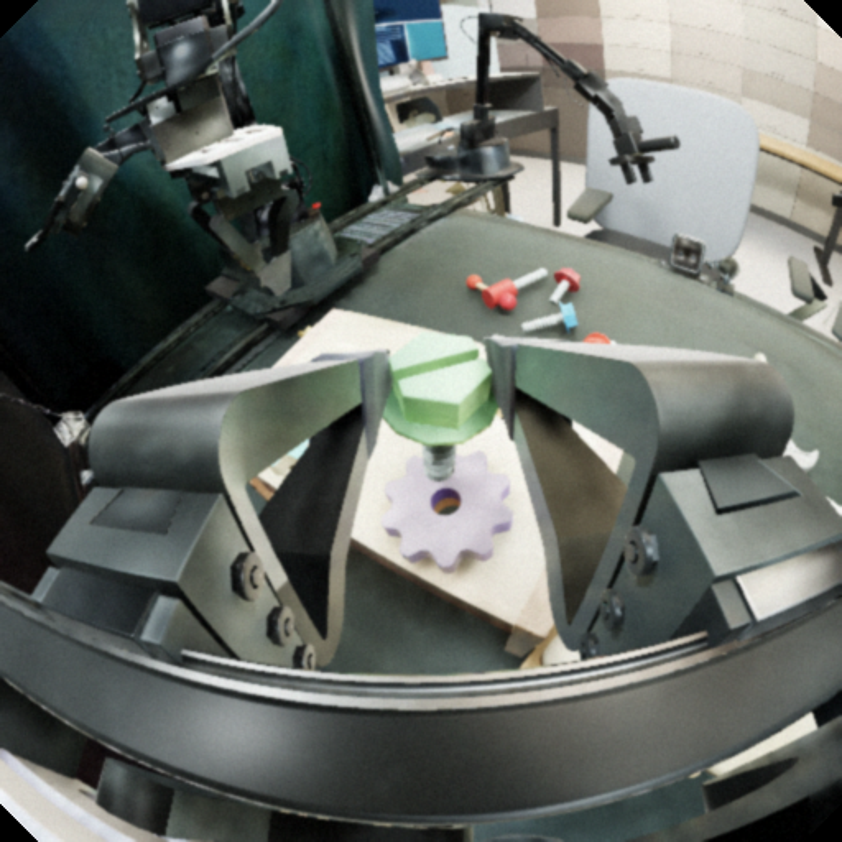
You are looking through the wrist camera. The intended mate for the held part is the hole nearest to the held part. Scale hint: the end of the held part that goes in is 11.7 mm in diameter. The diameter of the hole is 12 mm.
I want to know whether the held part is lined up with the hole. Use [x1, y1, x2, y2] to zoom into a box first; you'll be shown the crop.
[330, 360, 500, 530]
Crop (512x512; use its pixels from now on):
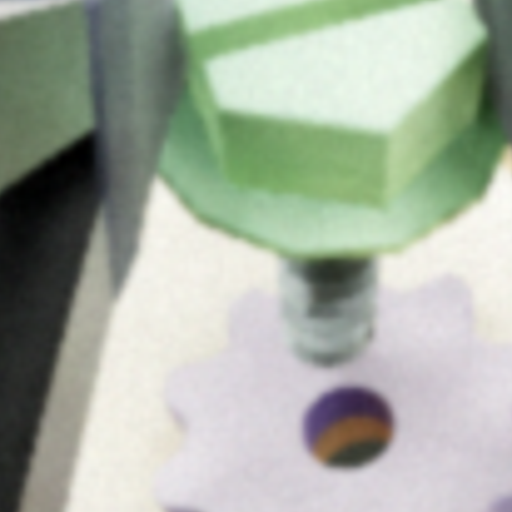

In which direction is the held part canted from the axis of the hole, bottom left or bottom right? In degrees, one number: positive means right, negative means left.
-7.3

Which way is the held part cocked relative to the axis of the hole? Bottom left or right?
Left

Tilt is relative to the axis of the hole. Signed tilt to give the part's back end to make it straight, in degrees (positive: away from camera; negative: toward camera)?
+5.2°

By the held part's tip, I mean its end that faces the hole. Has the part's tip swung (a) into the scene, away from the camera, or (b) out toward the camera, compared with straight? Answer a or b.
a

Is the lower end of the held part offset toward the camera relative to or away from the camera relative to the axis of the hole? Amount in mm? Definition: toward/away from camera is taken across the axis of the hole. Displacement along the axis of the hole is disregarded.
Away, 9.1 mm

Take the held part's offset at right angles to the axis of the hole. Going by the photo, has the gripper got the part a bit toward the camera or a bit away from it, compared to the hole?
A bit away from the camera, 9.1 mm.

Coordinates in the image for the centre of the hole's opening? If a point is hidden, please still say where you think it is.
(348, 426)

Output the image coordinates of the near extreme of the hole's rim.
(359, 467)

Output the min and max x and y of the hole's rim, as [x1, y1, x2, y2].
[302, 386, 394, 469]

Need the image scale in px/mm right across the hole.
7.8

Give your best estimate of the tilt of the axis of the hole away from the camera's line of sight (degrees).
27.6°

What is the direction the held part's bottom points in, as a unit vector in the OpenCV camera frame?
[0.04, 0.58, 0.82]

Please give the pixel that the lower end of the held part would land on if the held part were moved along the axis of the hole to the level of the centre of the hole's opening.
(334, 367)
